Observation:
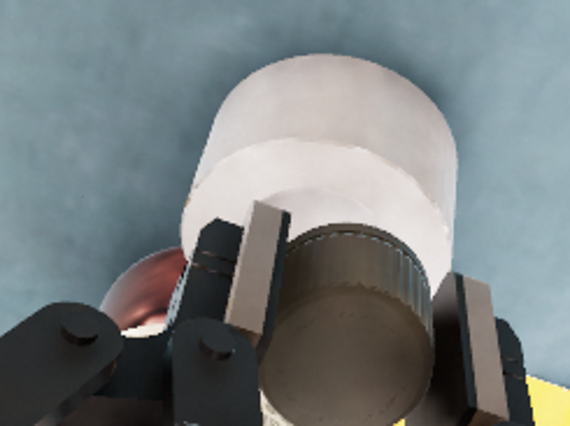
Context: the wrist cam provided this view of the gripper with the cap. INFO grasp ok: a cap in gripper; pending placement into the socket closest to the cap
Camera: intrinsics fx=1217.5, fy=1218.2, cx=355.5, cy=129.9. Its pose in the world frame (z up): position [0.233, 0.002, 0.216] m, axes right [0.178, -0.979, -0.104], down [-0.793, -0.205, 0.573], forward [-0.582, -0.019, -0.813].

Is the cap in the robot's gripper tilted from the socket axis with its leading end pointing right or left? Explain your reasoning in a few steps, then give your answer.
Leading end at [345, 299]
10 mm back along its center line: [344, 333]
If it were straight, that would be at [339, 341]
The difference has a component of 3.9 px right
At about 6.03 px/mm, that's 3.9 / 6.03 = 0.6 mm
Its tail end leans asin(0.6 / 10) = 3° that way, so its leading end points left
Answer: left

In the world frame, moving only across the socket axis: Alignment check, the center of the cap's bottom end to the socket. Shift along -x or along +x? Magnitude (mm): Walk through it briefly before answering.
Move right ≈ -7.4 mm, along [0.03, -1.00, 0.00]
Move farther from the camera ≈ 17.8 mm, along [-1.00, -0.03, 0.00]
x: -7.4 × 0.03 + 17.8 × -1.0 = -18.0 mm
Answer: -x, 18.0 mm

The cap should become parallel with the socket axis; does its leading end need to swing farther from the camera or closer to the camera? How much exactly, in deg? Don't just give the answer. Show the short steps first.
If it were straight, the cap would be seen about 44° from end-on
It's seen about 33° from end-on
Its tail end leans 44 - 33 = 11° closer to the camera, so its leading end points farther from the camera
Answer: closer, 11°

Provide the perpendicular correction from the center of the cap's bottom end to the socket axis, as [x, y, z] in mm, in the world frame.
[-18.0, 6.8, 0.0]

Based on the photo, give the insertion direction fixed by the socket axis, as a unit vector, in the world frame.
[0.00, 0.00, -1.00]

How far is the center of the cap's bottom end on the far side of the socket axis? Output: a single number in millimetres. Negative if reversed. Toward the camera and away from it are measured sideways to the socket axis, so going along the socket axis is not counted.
-17.8

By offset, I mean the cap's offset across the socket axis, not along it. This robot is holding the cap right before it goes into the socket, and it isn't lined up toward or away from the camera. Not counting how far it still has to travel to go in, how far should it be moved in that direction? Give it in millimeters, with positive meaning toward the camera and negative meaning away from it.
-17.8 mm
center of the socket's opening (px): [314, 250]
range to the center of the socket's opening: 24.8 cm

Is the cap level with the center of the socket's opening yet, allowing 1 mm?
no
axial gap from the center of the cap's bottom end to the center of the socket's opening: 31.1 mm
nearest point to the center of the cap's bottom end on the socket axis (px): [292, 363]
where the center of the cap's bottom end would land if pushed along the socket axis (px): [363, 189]
